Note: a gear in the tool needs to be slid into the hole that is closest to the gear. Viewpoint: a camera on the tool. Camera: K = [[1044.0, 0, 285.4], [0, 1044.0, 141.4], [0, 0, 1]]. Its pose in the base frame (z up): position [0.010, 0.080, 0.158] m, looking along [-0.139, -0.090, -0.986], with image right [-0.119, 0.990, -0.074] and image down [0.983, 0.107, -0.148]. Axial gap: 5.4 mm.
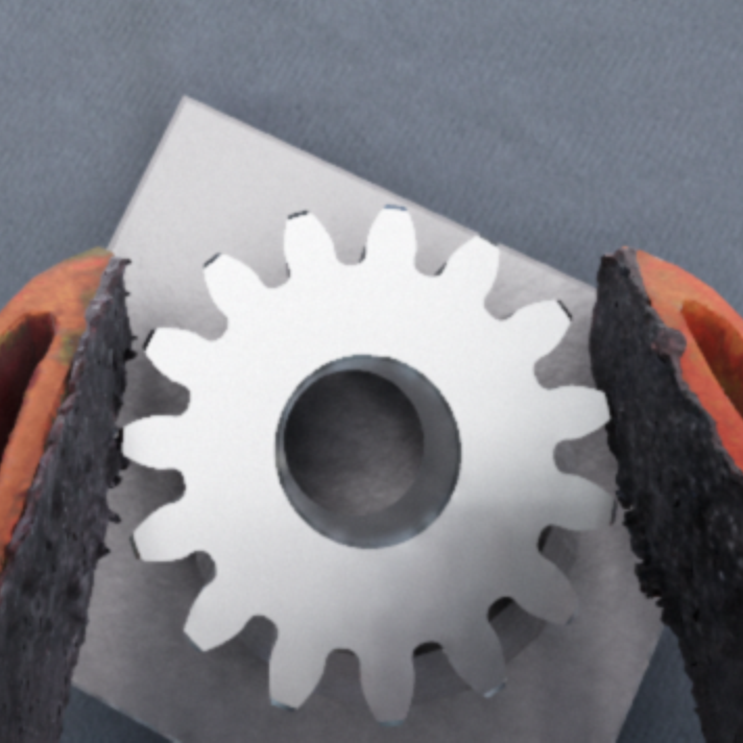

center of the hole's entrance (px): (381, 498)
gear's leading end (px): (353, 441)
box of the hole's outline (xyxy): [186, 301, 578, 707]
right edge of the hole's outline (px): (581, 500)
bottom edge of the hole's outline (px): (384, 708)
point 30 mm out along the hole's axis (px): (387, 565)
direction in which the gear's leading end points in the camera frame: [0.01, 0.25, 0.97]
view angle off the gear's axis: 3 degrees
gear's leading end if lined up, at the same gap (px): (382, 507)
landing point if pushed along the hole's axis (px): (353, 435)

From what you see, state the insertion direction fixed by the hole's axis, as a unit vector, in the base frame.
[0.00, 0.00, -1.00]

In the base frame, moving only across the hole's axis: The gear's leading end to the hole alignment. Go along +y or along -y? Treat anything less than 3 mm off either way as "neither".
+y

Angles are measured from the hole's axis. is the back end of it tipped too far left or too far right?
right

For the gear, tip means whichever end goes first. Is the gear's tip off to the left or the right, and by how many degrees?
The left, 3°

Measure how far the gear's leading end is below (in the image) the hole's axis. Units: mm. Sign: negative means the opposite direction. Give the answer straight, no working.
-6.8

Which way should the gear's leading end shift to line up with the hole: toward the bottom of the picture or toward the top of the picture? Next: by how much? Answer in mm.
down, 6.8 mm

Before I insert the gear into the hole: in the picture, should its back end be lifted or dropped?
Dropped

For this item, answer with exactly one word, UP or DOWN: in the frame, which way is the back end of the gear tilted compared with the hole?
UP

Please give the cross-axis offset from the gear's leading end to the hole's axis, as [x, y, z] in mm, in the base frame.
[6.4, 3.8, 0.0]
